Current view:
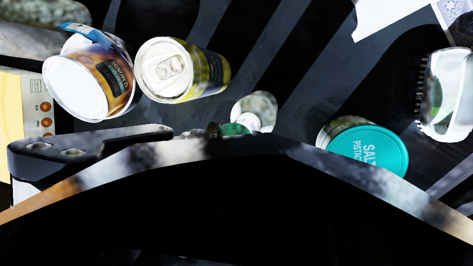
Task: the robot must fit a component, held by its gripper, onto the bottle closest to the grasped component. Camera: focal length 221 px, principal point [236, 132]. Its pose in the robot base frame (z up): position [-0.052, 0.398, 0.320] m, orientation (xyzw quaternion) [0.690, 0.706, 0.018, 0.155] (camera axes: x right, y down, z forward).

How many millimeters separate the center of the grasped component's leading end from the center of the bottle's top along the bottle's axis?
Unclear at this size: probably 6 to 24 mm. A closer look would settle it.
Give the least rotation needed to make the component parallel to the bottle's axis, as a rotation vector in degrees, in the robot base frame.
[6, -25, 0]
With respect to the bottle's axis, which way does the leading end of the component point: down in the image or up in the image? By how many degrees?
25° up
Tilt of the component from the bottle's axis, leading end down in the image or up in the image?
Up
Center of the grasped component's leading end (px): [234, 136]
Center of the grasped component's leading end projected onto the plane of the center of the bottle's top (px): [237, 132]
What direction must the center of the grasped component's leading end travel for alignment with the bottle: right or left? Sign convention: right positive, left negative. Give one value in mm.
3.1
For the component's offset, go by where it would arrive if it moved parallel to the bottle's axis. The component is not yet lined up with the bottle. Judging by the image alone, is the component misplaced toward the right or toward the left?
Toward the left
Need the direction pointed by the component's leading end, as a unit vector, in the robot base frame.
[-0.43, -0.10, -0.90]
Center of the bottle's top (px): [241, 133]
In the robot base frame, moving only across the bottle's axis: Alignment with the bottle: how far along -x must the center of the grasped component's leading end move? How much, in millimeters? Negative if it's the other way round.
-0.8
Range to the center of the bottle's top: 16.7 cm
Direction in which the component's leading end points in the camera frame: [0.08, -0.63, 0.77]
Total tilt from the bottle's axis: 26°
